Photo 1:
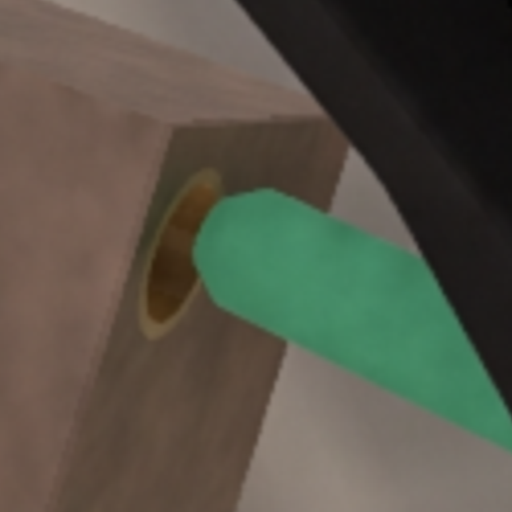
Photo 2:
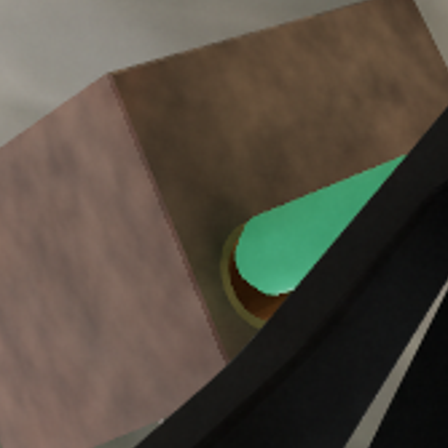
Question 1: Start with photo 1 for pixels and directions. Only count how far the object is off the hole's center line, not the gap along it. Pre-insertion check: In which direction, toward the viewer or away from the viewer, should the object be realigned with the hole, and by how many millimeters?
Toward the viewer, 1.7 mm
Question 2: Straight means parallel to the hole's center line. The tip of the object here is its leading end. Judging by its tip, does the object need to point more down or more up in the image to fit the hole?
down
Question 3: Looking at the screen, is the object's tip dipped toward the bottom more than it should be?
No
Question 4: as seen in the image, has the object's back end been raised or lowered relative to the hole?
it's been lowered.
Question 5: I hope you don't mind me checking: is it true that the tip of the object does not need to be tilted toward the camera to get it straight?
No
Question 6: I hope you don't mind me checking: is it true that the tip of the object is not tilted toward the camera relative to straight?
Yes
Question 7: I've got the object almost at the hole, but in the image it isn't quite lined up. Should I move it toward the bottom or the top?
bottom
